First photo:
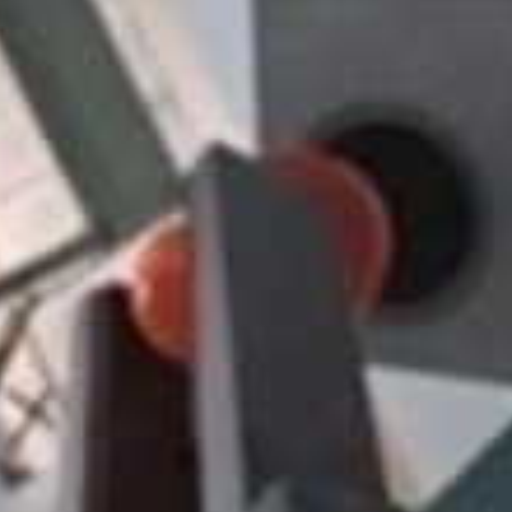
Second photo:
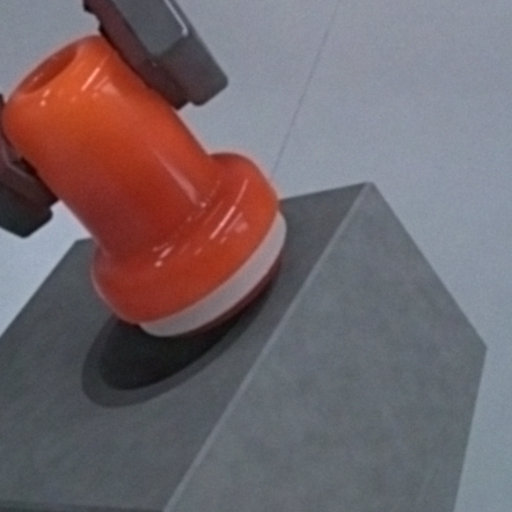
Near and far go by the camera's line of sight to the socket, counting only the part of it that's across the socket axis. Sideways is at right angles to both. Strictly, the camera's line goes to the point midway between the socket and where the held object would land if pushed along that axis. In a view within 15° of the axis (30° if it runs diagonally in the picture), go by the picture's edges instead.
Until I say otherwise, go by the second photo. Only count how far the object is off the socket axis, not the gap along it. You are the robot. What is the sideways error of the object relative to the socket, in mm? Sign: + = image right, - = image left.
+7 mm
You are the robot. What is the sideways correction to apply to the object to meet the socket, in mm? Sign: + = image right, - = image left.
-7 mm
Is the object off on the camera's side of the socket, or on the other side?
the camera's side
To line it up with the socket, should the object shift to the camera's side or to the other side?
the other side
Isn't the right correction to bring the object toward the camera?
No
